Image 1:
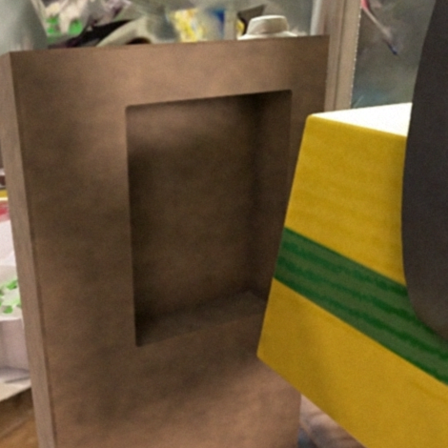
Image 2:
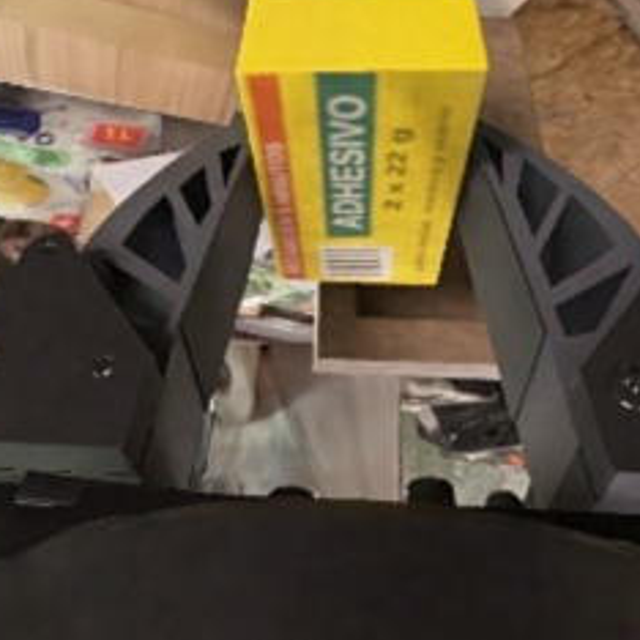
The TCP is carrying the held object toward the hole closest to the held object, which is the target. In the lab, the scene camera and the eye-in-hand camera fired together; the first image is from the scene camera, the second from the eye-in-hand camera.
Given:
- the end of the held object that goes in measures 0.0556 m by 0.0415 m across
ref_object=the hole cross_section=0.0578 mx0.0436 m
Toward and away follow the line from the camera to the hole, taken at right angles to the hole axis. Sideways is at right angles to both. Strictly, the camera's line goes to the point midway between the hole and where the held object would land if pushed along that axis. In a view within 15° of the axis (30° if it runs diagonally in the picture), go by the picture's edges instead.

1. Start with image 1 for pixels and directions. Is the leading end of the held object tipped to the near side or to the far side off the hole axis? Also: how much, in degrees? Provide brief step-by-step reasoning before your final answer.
If it were straight, the held object would be seen about 52° from end-on
It's seen about 62° from end-on
Its rear end leans 62 - 52 = 10° to the far side, so its leading end points to the near side
So: 10 degrees to the near side
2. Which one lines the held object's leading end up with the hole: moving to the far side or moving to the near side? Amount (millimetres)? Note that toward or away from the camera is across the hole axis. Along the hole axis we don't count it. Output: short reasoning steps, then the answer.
Image 1: leading end at (343, 231), hole at (212, 220)
Image 2: leading end at (357, 196), hole at (422, 227)
Let g be the gap along the axis, d the offset away from image 1's camera, and s the offset downward in image 1
s ≈ -7.8 mm
In image 1 it looks 26.7 mm out along the axis: 0.63 g + 0.78 d + 0.04 s = 26.7
In image 2 it looks -20.7 mm across the axis (right is positive): -1.0 d - 0.07 s = -20.7
Solving: g = 16.6 mm, d = 21.2 mm
So: 21.2 mm to the near side
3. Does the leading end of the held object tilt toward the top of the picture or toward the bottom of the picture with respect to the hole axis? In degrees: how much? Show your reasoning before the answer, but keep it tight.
Leading end at (343, 231)
10 mm back along its center line: (387, 250)
If it were straight, that would be at (385, 244)
The difference has a component of 4.6 px toward the bottom of the picture
At about 4.97 px/mm, that's 4.6 / 4.97 = 0.9 mm
Its rear end leans asin(0.9 / 10) = 5° that way, so its leading end points toward the top of the picture
So: 5 degrees up
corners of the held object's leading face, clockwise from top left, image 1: (305, 114), (437, 97), (368, 310), (254, 356)
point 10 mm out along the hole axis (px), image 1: (239, 231)
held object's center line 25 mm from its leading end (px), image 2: (356, 142)
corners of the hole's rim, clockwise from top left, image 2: (353, 145), (479, 151), (503, 323), (354, 317)
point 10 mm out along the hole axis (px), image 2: (429, 215)
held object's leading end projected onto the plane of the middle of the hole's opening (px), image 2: (351, 218)
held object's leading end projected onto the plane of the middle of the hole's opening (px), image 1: (287, 213)
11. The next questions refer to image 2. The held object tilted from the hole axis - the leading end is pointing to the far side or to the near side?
near side
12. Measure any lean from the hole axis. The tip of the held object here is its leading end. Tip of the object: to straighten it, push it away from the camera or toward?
Away
